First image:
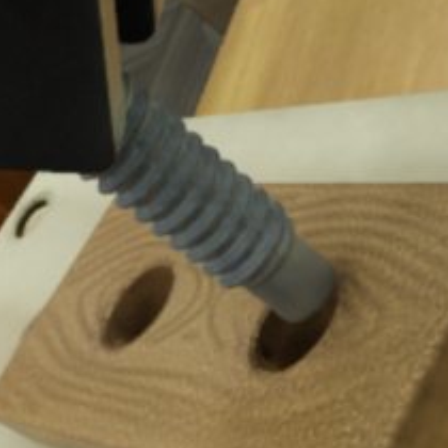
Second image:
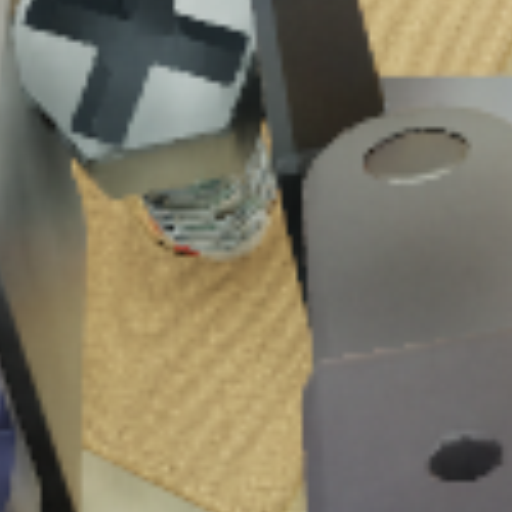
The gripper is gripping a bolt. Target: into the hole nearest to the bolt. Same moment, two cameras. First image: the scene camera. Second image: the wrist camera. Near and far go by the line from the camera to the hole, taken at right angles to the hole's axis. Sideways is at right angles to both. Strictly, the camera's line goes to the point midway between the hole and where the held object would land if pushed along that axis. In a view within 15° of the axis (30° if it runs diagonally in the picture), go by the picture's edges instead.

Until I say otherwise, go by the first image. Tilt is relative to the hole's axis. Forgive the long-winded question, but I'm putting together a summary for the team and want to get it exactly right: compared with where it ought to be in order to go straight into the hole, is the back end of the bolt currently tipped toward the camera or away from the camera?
Away

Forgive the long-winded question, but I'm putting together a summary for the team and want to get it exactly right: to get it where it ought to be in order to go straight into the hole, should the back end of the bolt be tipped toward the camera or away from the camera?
Toward

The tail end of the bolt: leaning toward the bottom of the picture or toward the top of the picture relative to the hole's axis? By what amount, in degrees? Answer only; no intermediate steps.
up, 1.5°

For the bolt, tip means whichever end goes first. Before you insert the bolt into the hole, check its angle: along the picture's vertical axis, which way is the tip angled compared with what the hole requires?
Down

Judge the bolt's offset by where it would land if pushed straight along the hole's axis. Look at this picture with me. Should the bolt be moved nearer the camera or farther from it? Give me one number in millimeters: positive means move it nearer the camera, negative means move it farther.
-1.0 mm

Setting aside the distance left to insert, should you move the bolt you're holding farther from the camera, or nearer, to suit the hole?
Farther
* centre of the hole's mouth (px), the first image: (293, 321)
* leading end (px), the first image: (312, 294)
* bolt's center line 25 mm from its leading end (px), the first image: (145, 159)
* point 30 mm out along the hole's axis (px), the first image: (86, 170)
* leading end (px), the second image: (224, 215)
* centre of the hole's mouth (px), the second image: (203, 182)
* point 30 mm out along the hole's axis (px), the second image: (131, 95)
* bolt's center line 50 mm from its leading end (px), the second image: (140, 40)
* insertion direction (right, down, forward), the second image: [0.20, 0.23, 0.95]
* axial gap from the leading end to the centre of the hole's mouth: 0.7 mm
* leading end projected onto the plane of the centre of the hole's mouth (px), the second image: (225, 217)
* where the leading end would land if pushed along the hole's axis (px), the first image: (317, 298)

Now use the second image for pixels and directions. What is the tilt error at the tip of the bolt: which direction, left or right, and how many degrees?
Left, 3.6°

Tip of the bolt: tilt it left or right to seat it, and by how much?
Right by 3.6°

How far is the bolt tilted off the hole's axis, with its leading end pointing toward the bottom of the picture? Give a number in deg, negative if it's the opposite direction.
1.5
